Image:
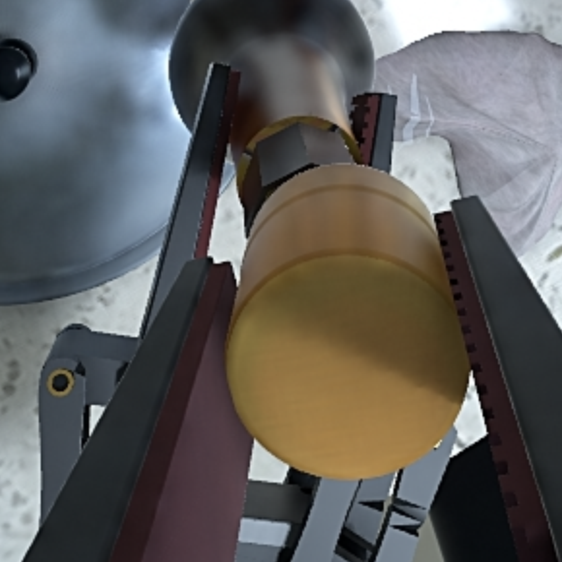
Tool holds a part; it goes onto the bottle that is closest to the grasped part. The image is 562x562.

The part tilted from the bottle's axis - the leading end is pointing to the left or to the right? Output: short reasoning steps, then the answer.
Leading end at (344, 255)
30 mm back along its center line: (347, 361)
If it were straight, that would be at (374, 349)
The difference has a component of 29.6 px to the left
At about 7.32 px/mm, that's 29.6 / 7.32 = 4.0 mm
Its rear end leans asin(4.0 / 30) = 8° that way, so its leading end points to the right
Answer: Right

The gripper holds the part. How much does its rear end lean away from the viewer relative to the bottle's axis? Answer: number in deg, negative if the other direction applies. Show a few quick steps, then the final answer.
Leading end at (344, 255)
30 mm back along its center line: (347, 361)
If it were straight, that would be at (374, 349)
The difference has a component of 4.0 px away from the viewer
At about 6.9 px/mm, that's 4.0 / 6.9 = 0.6 mm
Its rear end leans asin(0.6 / 30) = 1° that way, so its leading end points toward the viewer
Answer: 1

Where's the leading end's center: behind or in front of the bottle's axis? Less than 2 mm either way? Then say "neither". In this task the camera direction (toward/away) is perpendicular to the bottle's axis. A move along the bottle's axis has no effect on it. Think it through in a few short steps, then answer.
Leading end at (344, 255), bottle at (314, 229)
Gap along the axis ≈ 33.1 mm
Pushed straight on, it lands at (321, 185)
Its miss has a component of 39.4 px toward the viewer
Scale that way ≈ 4.68 px/mm
Offset = 39.4 / 4.68 = 8.4 mm
Answer: In front

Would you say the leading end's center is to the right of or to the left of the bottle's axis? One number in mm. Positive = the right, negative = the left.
4.0
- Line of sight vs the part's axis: 27°
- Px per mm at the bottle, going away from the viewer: 4.7
